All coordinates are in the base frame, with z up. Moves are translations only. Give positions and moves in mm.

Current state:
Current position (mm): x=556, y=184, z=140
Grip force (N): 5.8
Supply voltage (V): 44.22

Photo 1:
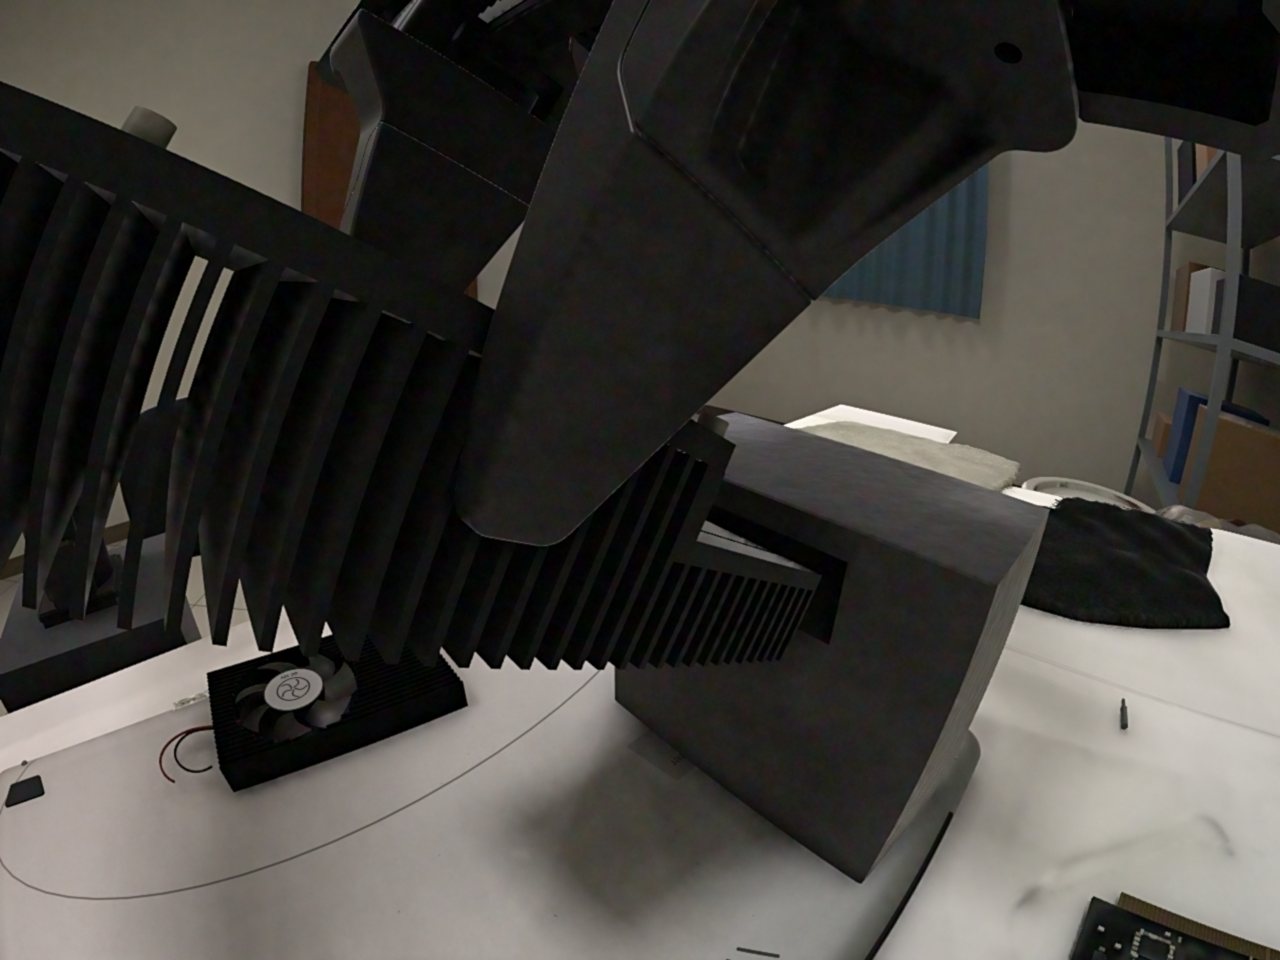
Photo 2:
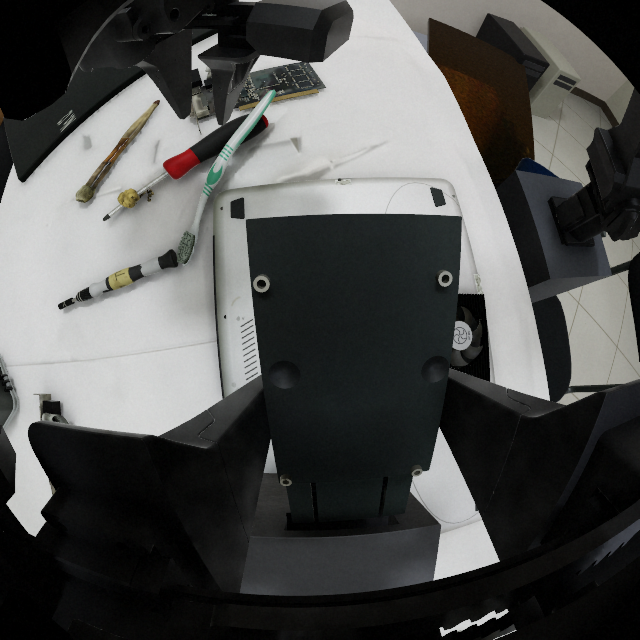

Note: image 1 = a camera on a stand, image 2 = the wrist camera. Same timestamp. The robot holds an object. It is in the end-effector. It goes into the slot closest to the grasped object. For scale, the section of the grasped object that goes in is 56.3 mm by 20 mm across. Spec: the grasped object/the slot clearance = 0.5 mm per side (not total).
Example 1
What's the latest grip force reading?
5.8 N
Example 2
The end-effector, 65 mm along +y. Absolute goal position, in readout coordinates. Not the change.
x=556, y=249, z=140
